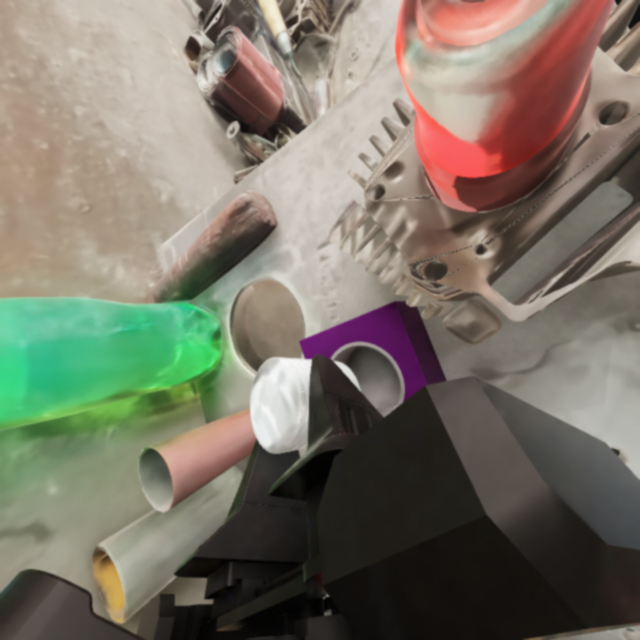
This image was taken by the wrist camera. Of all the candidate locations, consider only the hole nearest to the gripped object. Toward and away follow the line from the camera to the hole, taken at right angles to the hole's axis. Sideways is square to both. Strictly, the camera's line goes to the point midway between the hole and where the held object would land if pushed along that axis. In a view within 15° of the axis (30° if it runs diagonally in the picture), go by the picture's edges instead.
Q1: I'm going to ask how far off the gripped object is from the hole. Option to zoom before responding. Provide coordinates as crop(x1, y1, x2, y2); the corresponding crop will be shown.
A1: crop(230, 270, 470, 510)
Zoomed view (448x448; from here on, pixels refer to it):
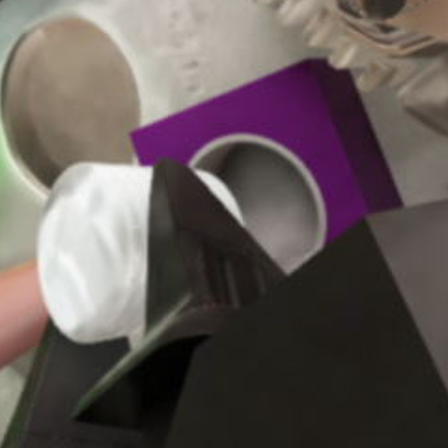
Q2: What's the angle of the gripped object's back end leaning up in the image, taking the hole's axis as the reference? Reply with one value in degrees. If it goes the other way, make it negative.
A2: 19
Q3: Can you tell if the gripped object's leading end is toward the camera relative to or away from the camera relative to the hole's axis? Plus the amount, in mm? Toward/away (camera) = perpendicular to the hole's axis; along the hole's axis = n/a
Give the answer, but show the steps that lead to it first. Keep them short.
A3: Leading end at x=192, y=242, hole at x=246, y=212
Gap along the axis ≈ 13.6 mm
Pushed straight in, it lands at x=212, y=230
Its miss has a component of 38.4 px away from the camera
Scale that way ≈ 2.67 px/mm
Offset = 38.4 / 2.67 = 14.4 mm
So: Away, 14.4 mm
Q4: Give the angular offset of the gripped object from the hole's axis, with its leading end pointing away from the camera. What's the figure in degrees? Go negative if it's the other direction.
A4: -8
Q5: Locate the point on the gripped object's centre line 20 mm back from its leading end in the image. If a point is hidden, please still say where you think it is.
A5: x=142, y=245
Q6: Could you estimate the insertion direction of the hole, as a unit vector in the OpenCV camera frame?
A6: [0.52, -0.05, 0.85]
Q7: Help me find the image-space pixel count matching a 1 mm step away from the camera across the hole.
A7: 2.8
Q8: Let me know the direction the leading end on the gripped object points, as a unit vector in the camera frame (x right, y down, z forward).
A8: [0.74, 0.14, 0.66]
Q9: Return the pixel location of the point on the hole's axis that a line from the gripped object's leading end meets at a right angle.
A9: x=228, y=223
